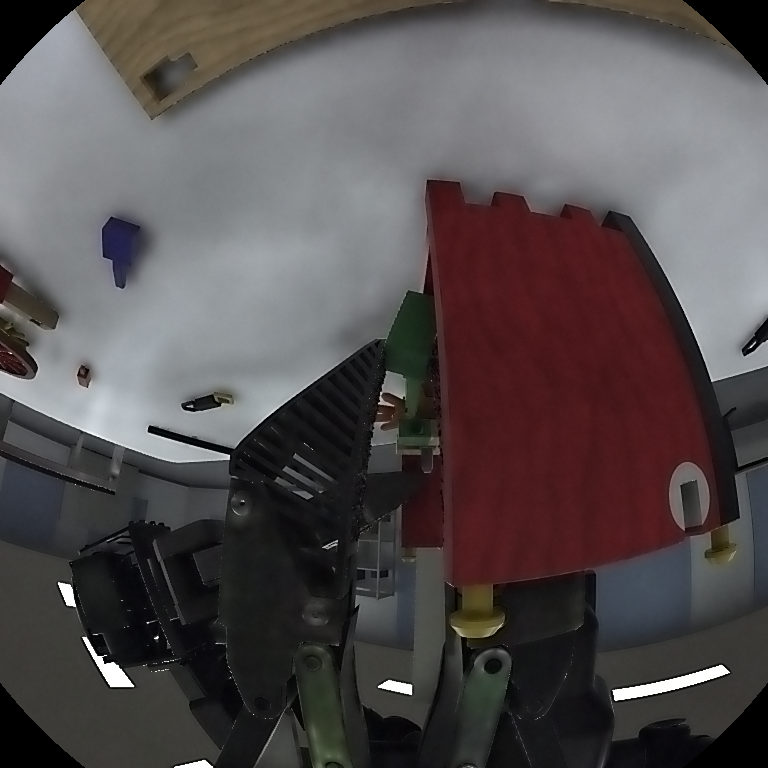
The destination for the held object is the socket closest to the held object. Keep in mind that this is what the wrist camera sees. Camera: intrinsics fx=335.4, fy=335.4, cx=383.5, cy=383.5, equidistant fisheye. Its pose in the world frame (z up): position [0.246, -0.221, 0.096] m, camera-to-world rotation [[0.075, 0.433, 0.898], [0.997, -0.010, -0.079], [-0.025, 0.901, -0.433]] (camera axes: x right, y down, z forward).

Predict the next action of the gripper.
Swing the held object's tail end 5° closer to the camera, pivoting on its leading end. Roll it 17° counterclockwise, as seen from its tail end. Move the held object 4.5 mm right and 4.6 mm closer to the camera. Then push it straight in.
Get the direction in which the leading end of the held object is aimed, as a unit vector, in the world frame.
[0.99, -0.06, 0.10]
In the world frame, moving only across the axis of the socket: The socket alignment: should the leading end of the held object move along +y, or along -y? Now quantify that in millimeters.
3.4 mm +y
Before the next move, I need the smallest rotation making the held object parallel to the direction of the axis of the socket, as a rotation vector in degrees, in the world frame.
[0, 5, 0]
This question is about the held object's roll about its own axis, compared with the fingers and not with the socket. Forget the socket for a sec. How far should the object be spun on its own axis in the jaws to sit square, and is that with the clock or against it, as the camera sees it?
16 degrees against the clock
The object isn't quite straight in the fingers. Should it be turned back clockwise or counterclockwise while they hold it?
It should be turned back counterclockwise, 16 degrees.
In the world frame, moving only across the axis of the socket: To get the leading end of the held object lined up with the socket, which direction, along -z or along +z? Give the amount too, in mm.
5.4 mm +z
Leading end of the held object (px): [410, 415]
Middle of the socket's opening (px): [417, 428]
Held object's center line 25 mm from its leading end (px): [413, 387]
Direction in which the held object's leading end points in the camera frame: [0.01, 0.52, 0.85]
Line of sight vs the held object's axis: 26°
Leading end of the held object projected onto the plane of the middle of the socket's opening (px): [410, 417]
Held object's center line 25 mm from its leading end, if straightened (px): [414, 392]
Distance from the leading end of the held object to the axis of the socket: 6.4 mm
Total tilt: 5°
